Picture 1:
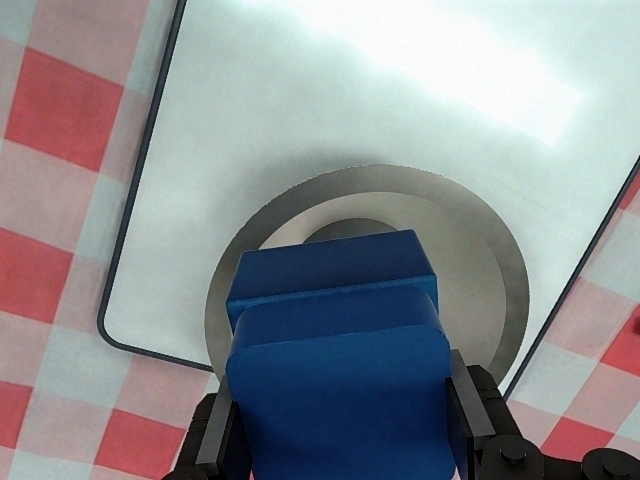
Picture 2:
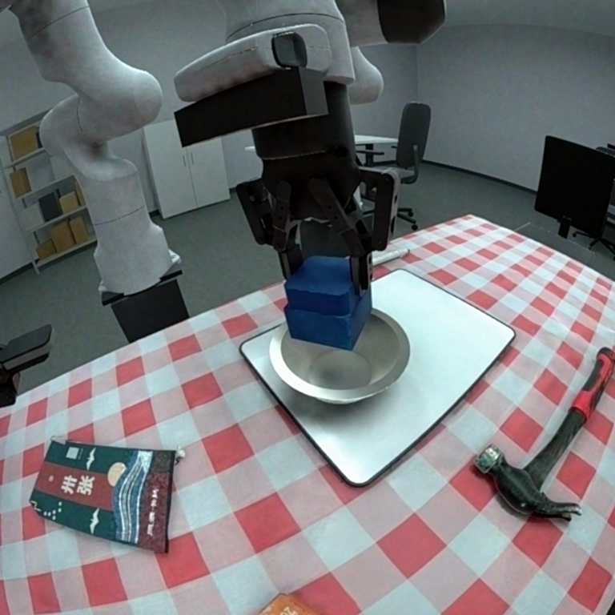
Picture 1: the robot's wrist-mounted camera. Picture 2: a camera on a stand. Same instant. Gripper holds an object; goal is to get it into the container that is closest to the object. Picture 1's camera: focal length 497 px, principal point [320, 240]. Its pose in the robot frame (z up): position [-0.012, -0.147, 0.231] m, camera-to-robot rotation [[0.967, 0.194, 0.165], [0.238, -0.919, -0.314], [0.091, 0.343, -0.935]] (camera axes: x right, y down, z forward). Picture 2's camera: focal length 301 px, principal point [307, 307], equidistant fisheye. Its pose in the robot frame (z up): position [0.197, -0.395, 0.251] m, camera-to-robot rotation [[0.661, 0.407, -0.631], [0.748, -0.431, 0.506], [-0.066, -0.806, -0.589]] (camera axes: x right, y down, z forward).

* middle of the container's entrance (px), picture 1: [370, 326]
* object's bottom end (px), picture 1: [338, 313]
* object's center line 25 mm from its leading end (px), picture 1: [341, 352]
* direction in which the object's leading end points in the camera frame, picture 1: [-0.01, -0.40, 0.92]
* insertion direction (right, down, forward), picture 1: [-0.09, -0.34, 0.94]
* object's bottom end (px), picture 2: [333, 323]
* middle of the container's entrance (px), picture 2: [340, 342]
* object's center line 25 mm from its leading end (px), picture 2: [330, 303]
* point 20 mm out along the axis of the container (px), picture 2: [340, 326]
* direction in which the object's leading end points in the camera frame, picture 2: [0.17, 0.80, 0.58]
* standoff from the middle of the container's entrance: 9.1 mm
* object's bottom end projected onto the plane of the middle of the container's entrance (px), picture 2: [333, 330]
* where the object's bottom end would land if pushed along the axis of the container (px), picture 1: [335, 302]
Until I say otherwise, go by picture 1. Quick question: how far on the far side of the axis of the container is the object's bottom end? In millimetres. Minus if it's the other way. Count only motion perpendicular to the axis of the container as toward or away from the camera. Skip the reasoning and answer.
-15.8
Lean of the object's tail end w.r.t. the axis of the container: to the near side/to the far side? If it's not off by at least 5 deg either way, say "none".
none
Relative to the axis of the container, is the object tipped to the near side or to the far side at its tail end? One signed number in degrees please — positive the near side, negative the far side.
-2
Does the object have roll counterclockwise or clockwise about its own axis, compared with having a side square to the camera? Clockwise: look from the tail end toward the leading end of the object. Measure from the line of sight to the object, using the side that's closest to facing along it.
counterclockwise
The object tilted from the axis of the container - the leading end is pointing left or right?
right
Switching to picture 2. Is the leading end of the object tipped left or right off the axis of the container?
right
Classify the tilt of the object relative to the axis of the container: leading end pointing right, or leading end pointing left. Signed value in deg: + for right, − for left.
6
